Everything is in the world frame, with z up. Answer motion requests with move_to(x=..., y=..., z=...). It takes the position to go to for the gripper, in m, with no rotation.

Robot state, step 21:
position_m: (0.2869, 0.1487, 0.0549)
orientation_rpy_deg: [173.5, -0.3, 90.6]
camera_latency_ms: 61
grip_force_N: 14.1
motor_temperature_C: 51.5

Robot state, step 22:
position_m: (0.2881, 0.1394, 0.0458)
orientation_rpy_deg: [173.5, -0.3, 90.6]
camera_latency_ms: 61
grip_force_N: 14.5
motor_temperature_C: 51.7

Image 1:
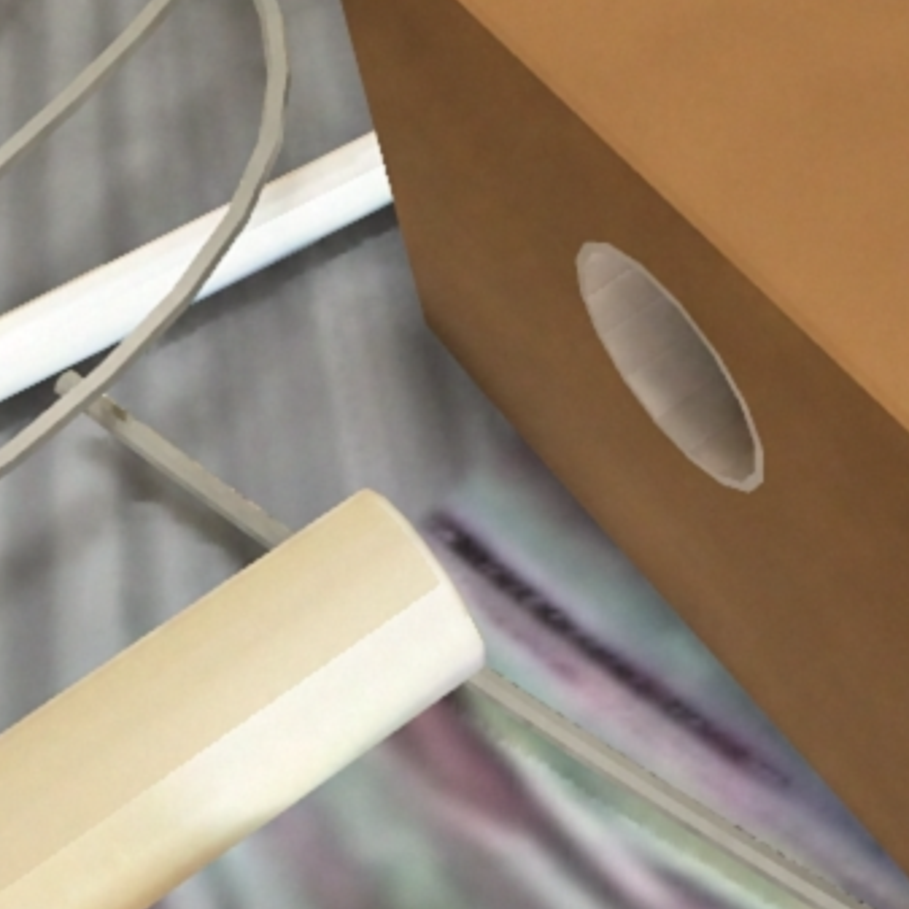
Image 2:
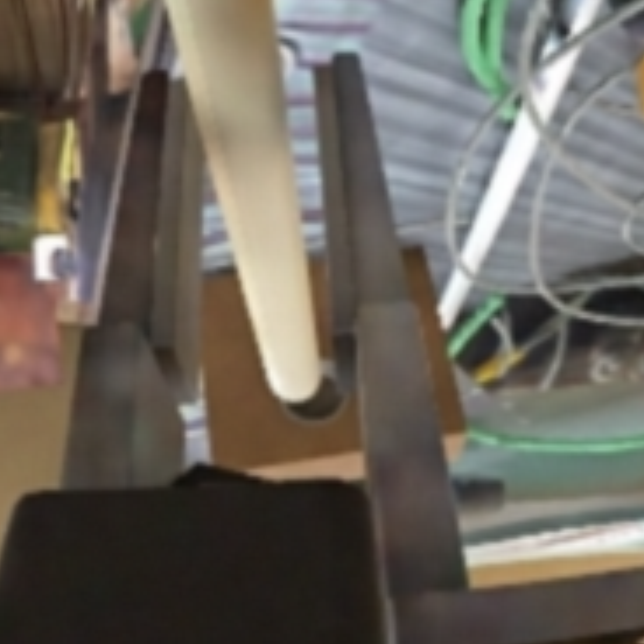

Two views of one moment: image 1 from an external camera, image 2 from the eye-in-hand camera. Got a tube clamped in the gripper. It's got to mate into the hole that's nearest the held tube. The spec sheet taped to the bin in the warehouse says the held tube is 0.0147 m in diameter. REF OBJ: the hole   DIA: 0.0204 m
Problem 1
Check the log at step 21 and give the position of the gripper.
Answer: (0.2869, 0.1487, 0.0549)
